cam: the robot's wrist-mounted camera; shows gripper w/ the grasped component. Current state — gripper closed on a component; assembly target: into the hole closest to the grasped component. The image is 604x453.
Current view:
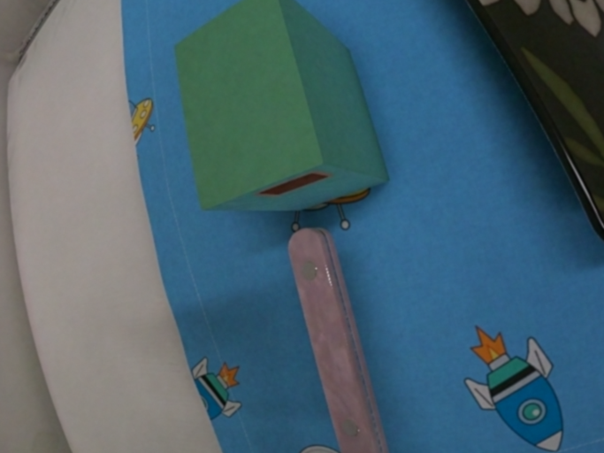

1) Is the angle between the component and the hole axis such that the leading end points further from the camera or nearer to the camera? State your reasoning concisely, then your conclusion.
If it were straight, the component would be seen about 85° from end-on
It's seen about 78° from end-on
Its rear end leans 85 - 78 = 7° nearer to the camera, so its leading end points further from the camera
Answer: Further
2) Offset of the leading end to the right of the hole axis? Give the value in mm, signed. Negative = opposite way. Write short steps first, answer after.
Leading end at [306, 229], hole at [293, 184]
Gap along the axis ≈ 12.3 mm
Pushed straight in, it lands at [295, 188]
Its miss has a component of 1.4 px to the right
Scale that way ≈ 3.55 px/mm
Offset = 1.4 / 3.55 = 0.4 mm
Answer: 0.4
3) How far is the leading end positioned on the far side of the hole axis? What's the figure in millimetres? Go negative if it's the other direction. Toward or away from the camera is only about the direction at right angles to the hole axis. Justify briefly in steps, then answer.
Leading end at [306, 229], hole at [293, 184]
Gap along the axis ≈ 12.3 mm
Pushed straight in, it lands at [295, 188]
Its miss has a component of 3.9 px further from the camera
Scale that way ≈ 0.7 px/mm
Offset = 3.9 / 0.7 = 5.6 mm
Answer: 5.6
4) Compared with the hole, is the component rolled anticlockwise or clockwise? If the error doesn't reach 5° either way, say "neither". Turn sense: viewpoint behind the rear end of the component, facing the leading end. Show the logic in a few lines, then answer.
Across its leading end, its midline runs from [295, 234] to [317, 224]
Matched to the hole, that would run from [293, 234] to [319, 224]
So it's rolled about 13° anticlockwise
Answer: Anticlockwise
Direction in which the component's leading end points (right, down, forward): [-0.25, -0.94, 0.23]
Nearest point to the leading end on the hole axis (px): [304, 228]
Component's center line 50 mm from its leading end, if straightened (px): [348, 393]
